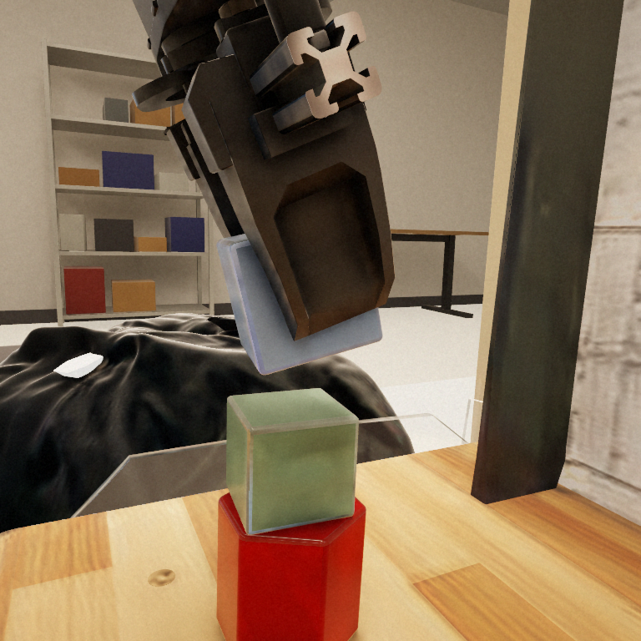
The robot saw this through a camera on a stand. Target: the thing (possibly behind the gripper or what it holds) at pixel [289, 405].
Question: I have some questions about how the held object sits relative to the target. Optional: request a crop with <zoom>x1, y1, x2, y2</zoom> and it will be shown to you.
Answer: <zoom>150, 280, 470, 600</zoom>
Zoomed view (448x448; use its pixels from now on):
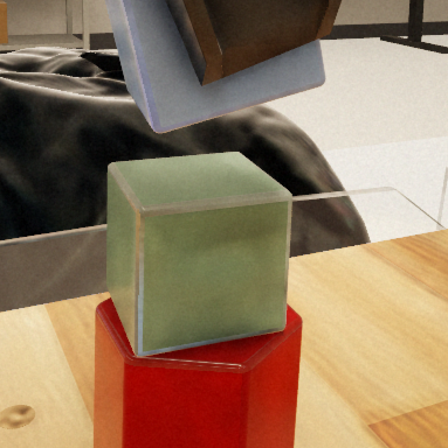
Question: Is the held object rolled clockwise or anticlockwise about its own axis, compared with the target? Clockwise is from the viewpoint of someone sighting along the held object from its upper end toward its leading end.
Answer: clockwise
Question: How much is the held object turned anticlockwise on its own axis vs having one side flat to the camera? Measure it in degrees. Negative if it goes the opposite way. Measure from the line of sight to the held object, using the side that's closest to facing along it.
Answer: +12
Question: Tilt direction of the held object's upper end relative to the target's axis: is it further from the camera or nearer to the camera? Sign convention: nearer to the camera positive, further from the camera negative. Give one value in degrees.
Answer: +4
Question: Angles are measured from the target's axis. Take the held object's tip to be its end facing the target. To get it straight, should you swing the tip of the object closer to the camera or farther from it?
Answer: closer
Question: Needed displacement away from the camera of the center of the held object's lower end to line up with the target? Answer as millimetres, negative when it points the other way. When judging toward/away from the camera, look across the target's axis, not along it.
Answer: +13
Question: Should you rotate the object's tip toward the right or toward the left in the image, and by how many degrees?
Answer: Toward the left, 13°
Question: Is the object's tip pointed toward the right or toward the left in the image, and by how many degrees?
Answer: Toward the right, 13°
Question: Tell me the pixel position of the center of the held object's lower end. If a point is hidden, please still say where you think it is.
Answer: (220, 91)
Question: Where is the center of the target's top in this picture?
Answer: (195, 175)
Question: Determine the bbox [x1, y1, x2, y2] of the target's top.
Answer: [107, 149, 294, 209]
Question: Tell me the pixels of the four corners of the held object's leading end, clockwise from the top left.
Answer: (128, 95), (271, 55), (329, 86), (155, 137)
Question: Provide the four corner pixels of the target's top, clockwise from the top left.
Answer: (107, 160), (241, 149), (294, 193), (135, 209)
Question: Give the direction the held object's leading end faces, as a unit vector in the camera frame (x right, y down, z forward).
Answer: [0.21, 0.95, 0.23]
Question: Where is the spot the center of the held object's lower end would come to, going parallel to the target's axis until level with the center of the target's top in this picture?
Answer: (218, 198)
